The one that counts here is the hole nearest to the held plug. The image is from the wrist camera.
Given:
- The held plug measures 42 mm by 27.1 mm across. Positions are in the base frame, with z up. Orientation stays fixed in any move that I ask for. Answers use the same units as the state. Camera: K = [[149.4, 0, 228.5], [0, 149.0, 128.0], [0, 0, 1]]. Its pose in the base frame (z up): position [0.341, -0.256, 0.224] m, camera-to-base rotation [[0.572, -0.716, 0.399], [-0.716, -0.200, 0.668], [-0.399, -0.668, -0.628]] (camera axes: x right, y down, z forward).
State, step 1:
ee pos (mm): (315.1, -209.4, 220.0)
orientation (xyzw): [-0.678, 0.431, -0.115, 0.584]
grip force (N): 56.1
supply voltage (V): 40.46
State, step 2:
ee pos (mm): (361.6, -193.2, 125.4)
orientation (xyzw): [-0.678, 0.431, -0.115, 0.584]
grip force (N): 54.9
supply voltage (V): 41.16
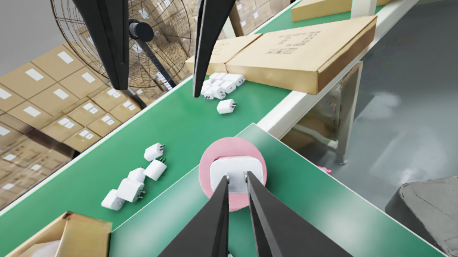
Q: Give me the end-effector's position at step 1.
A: (315.1, -209.4, 220.0)

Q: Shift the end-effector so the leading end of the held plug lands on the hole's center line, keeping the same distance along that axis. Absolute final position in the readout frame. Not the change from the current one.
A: (361.4, -193.3, 125.3)
